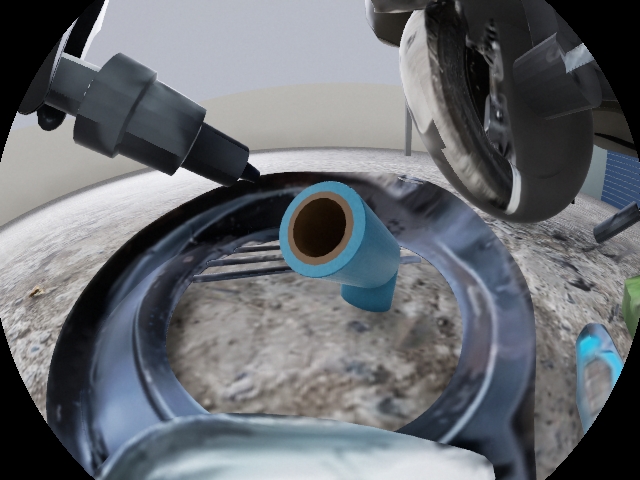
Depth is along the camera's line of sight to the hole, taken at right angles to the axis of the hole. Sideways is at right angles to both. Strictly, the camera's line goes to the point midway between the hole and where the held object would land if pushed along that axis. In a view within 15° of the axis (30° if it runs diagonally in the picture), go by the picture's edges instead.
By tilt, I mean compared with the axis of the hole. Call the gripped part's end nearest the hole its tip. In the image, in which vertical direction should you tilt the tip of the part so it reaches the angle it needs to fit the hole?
Down
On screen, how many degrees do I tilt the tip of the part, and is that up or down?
3°, down
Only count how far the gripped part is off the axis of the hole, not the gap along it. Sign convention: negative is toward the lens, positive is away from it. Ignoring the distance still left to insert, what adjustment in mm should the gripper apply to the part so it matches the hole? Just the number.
-8.1
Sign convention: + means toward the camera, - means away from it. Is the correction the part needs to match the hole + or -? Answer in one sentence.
The correction is +.
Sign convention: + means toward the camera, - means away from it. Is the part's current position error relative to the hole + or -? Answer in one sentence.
The error is -.
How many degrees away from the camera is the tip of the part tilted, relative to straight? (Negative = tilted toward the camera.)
-3°
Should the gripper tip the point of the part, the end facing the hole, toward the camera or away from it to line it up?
Away from it
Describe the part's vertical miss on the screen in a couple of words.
Too far up
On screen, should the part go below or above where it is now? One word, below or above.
below
